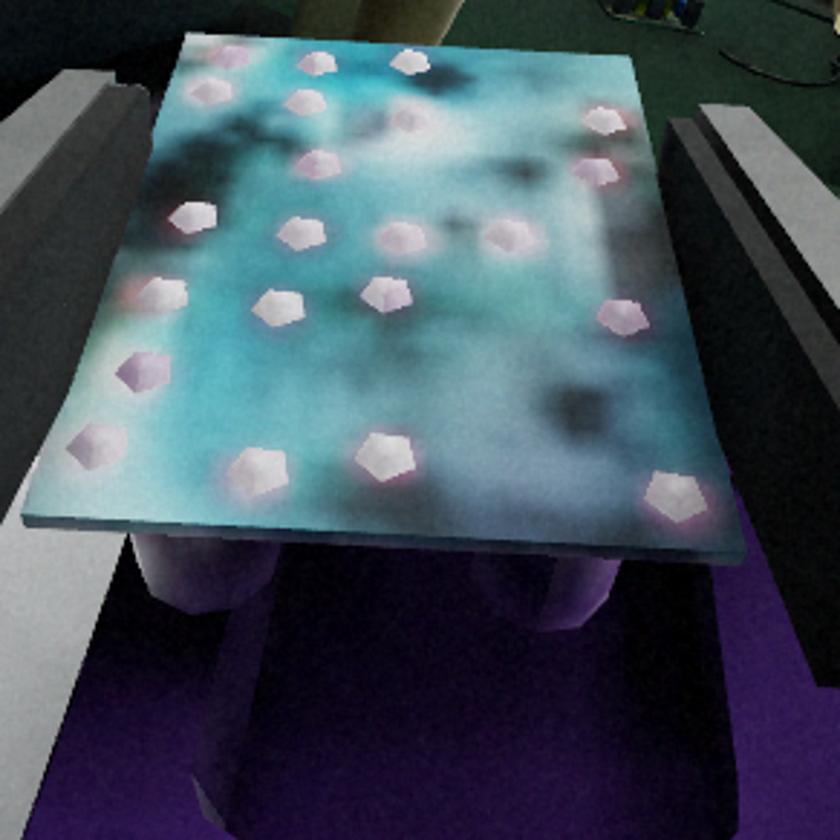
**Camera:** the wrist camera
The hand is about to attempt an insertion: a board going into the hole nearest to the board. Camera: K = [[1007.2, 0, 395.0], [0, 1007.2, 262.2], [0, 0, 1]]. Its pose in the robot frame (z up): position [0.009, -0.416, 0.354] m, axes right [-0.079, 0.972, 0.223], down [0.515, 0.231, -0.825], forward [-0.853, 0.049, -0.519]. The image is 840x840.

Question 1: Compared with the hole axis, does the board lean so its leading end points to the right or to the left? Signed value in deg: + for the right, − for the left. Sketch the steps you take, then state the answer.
Leading end at (388, 371)
10 mm back along its center line: (392, 292)
If it were straight, that would be at (373, 292)
The difference has a component of 18.0 px to the right
At about 12.38 px/mm, that's 18.0 / 12.38 = 1.5 mm
Its rear end leans asin(1.5 / 10) = 9° that way, so its leading end points to the left
Answer: -9
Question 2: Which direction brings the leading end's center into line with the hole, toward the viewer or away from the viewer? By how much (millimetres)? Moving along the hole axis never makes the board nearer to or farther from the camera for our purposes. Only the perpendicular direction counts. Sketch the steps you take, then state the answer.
Leading end at (388, 371), hole at (474, 518)
Gap along the axis ≈ 3.2 mm
Pushed straight in, it lands at (392, 395)
Its miss has a component of 133.4 px away from the viewer
Scale that way ≈ 9.74 px/mm
Offset = 133.4 / 9.74 = 13.7 mm
Answer: Toward, 13.7 mm
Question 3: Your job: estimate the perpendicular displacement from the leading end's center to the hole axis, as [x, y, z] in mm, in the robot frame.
[12.4, 7.9, -0.4]
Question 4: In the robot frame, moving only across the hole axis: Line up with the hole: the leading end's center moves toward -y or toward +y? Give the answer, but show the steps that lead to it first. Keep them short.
Move to the right ≈ 5.3 mm, along [-0.15, 0.93, 0.34]
Move away from the viewer ≈ -13.7 mm, along [-0.96, -0.21, 0.16]
y: 5.3 × 0.93 + -13.7 × -0.21 = 7.8 mm
Answer: +y
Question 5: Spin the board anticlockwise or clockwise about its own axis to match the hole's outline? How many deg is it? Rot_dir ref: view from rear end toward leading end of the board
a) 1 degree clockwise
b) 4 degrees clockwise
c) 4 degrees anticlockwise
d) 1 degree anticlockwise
b
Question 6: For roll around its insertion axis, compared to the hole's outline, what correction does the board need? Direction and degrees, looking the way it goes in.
Clockwise 4°
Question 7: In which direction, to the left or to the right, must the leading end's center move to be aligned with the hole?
Right
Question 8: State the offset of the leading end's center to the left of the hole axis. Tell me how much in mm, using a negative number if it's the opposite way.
5.3
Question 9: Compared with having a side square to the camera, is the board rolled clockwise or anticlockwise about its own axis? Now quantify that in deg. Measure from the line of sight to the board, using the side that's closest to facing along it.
Clockwise, 1 degree
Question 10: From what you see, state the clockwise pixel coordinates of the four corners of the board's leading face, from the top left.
(236, 185), (565, 205), (613, 648), (125, 616)
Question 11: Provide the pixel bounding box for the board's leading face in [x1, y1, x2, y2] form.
[125, 185, 613, 648]
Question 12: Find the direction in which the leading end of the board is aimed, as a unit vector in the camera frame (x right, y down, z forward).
[-0.04, 0.72, 0.70]
